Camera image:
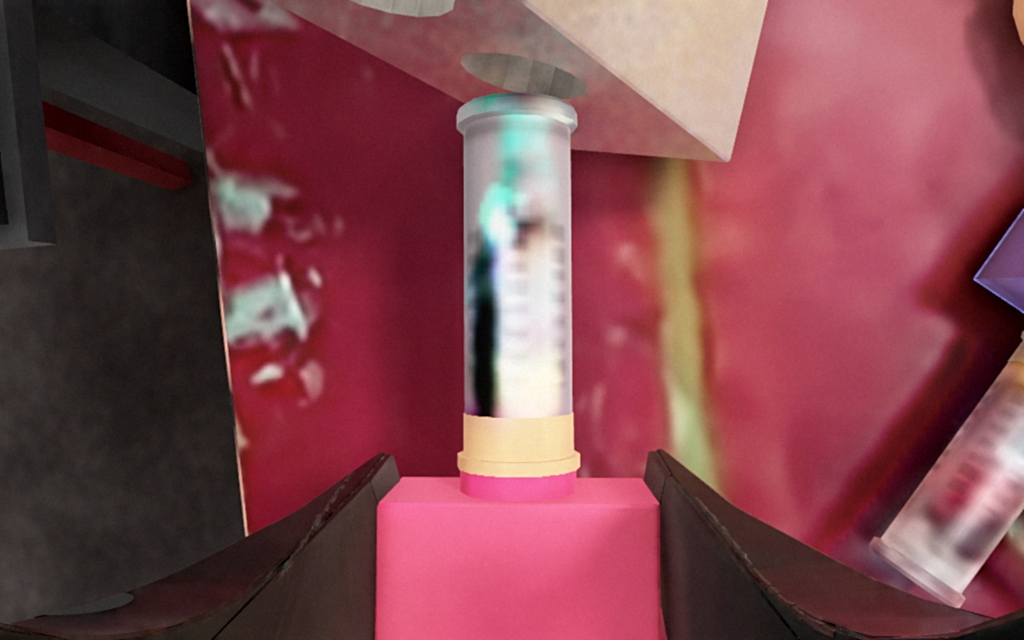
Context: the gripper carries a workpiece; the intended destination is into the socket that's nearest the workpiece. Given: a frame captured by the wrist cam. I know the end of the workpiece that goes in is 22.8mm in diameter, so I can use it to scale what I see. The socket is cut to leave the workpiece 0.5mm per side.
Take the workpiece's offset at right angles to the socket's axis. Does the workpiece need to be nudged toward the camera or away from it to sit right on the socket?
Toward it

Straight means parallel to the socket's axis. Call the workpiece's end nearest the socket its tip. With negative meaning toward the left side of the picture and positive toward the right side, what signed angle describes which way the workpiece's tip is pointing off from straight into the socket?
-13°

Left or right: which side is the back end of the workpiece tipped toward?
Right

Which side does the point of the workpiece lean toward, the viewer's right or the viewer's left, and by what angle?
The viewer's left, 13°

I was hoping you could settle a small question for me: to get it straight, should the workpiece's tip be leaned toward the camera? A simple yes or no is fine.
Yes

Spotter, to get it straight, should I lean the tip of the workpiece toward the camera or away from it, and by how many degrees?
Toward the camera, 5°
